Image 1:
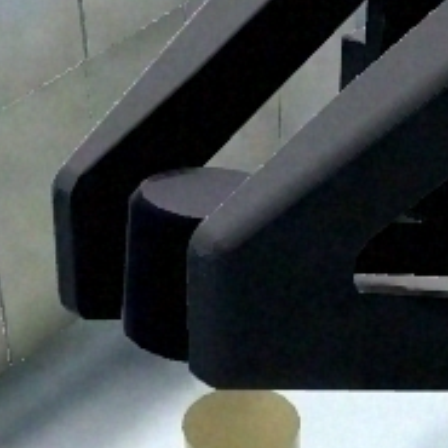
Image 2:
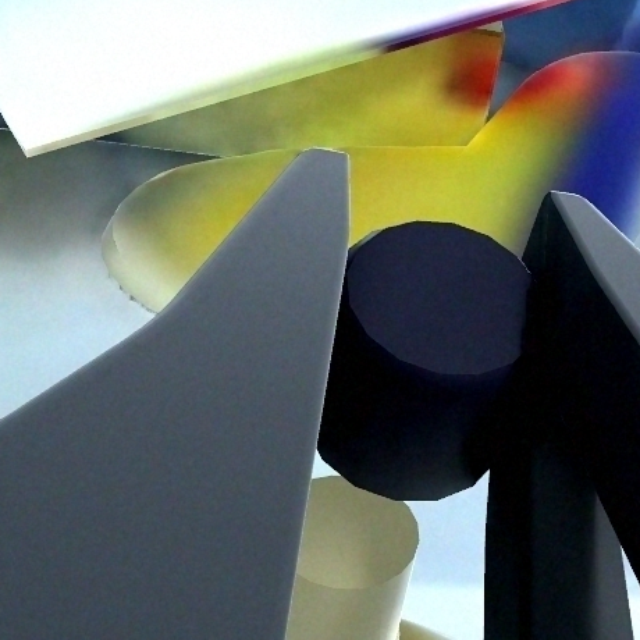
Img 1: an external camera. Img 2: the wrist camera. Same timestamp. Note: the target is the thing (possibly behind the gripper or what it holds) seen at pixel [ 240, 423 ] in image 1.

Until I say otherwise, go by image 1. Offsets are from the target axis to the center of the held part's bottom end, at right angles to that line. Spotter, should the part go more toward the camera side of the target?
Yes
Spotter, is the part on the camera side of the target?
No
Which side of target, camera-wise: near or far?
Far.
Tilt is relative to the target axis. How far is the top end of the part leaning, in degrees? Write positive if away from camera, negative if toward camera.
+11°
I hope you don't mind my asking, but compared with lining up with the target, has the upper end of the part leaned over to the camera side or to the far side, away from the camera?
Far side
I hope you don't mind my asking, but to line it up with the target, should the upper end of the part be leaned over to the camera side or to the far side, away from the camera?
Camera side
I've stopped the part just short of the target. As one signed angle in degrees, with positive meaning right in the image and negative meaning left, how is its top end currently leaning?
8°
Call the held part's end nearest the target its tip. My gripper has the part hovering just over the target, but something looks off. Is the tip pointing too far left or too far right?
Too far left.
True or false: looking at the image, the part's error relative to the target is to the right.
False
